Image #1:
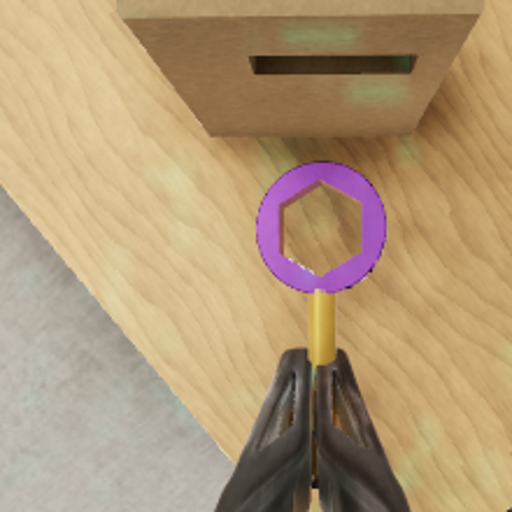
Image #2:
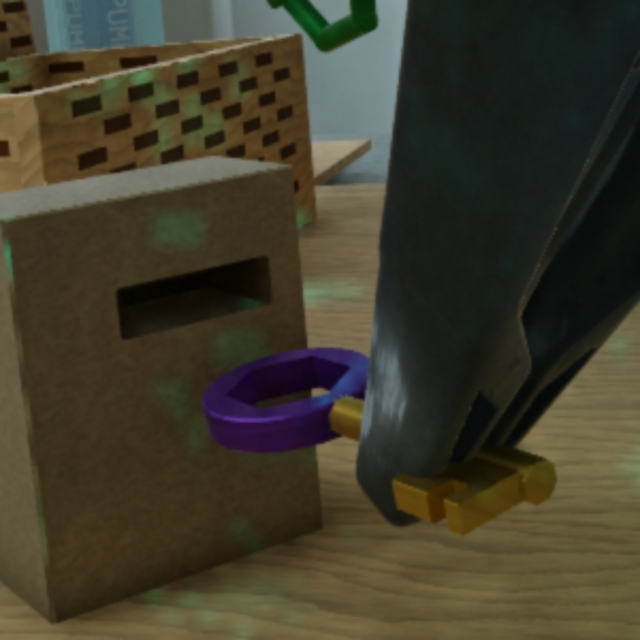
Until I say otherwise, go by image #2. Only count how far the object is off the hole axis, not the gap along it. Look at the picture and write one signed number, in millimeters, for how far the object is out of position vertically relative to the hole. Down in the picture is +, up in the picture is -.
+9 mm
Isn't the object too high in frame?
No
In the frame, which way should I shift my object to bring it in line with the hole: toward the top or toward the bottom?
top
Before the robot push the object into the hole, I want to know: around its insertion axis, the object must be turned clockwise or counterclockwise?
Clockwise
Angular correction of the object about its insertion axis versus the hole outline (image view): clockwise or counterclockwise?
clockwise
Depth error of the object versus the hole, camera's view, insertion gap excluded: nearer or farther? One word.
farther
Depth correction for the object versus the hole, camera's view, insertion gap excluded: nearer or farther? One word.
nearer
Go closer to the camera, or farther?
Closer.
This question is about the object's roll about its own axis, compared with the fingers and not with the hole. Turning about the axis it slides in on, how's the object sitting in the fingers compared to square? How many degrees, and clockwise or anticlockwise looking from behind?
7 degrees anticlockwise
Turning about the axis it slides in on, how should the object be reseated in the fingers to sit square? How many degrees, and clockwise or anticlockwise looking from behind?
7 degrees clockwise
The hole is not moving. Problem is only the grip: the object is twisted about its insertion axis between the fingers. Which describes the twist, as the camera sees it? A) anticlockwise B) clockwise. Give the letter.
A
